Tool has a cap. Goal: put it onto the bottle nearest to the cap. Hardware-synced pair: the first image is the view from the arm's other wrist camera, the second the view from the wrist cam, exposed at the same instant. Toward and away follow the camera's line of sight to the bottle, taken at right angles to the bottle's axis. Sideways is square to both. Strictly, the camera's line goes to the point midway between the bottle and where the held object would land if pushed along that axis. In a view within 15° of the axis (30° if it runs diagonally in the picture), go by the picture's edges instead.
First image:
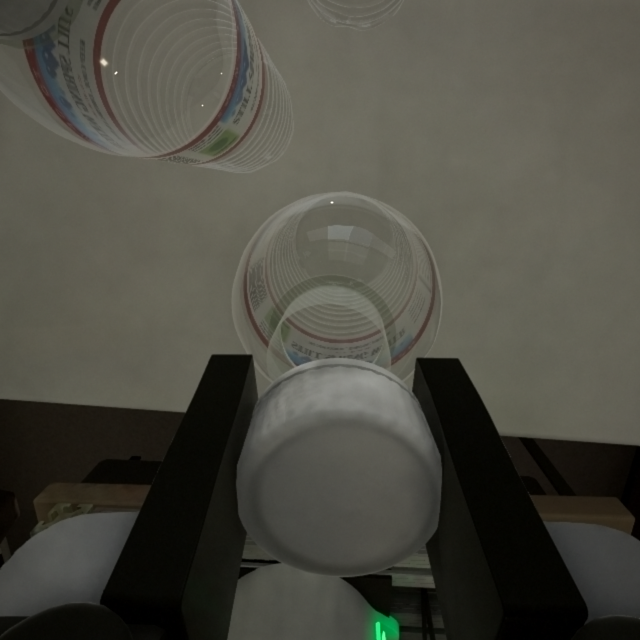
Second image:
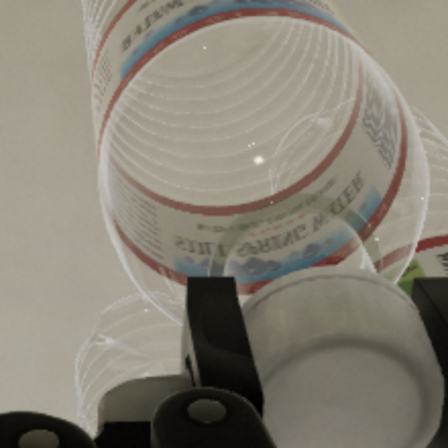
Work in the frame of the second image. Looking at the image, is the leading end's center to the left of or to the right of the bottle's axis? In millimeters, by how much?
0.0 mm

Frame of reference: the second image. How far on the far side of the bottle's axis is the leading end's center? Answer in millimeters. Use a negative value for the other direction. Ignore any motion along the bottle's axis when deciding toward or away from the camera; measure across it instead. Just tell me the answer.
-6.3

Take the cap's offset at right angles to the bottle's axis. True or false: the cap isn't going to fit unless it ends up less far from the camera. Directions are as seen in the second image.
False

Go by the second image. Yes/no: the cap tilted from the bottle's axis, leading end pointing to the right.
Yes

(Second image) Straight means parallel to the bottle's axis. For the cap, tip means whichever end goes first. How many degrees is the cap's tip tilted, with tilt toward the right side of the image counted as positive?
3°
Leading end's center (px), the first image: (337, 435)
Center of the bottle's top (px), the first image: (331, 339)
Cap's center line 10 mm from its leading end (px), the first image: (338, 478)
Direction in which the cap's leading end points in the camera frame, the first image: [0.02, -0.31, 0.95]
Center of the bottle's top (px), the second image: (296, 275)
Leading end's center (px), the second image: (323, 348)
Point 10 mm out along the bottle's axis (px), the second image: (308, 308)
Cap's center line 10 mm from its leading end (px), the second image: (336, 391)
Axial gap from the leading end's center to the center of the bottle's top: 29.0 mm
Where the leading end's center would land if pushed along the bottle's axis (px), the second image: (284, 245)
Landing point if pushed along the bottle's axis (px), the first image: (341, 363)
